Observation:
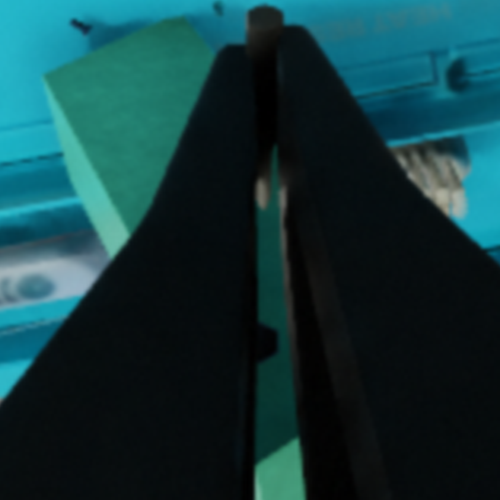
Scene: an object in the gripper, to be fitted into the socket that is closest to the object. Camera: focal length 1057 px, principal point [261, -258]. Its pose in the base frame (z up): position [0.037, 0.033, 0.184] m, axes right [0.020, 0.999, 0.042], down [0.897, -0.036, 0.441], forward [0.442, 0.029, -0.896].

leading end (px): [263, 206]
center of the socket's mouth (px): [260, 342]
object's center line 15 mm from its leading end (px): [264, 107]
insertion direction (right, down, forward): [0.12, 0.89, 0.44]
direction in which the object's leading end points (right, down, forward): [-0.01, 0.89, 0.45]
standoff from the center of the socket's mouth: 3.29 cm
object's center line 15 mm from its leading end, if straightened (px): [247, 108]
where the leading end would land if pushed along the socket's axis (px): [293, 387]

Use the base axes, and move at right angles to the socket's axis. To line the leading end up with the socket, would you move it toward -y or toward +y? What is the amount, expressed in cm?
0.40 cm -y

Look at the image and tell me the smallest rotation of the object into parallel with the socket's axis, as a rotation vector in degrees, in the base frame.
[0, 0, 7]

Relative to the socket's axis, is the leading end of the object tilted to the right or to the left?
left

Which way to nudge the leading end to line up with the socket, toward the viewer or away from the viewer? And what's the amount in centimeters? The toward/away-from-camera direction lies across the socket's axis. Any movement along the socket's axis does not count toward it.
0.68 cm away

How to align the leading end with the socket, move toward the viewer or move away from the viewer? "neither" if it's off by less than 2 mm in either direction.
away

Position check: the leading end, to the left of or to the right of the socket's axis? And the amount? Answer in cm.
0.32 cm right

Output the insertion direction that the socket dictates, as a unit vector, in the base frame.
[1.00, 0.10, 0.00]
